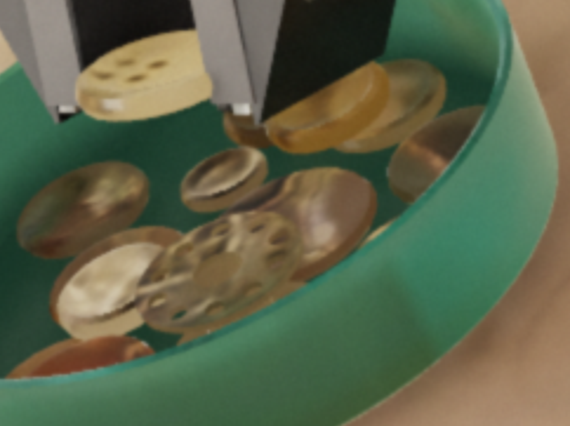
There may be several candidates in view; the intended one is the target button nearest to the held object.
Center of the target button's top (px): [284, 222]
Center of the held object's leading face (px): [163, 91]
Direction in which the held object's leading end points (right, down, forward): [0.24, 0.90, 0.36]
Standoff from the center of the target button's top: 27.0 mm
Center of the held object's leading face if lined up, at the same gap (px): [197, 43]
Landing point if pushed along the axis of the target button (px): [251, 271]
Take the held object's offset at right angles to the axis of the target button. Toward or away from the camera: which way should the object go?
Away from the camera
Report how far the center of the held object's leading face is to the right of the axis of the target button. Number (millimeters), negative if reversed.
-6.0
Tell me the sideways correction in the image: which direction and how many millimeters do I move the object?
Right, 6.0 mm
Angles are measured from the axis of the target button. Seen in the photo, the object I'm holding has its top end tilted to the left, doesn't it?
No
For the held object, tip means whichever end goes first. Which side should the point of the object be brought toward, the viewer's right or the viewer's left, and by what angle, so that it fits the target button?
The viewer's right, 9°
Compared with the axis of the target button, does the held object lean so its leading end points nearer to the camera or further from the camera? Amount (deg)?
8° nearer
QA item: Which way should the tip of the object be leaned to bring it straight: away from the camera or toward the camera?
The tip should be leaned 8° away from the camera.
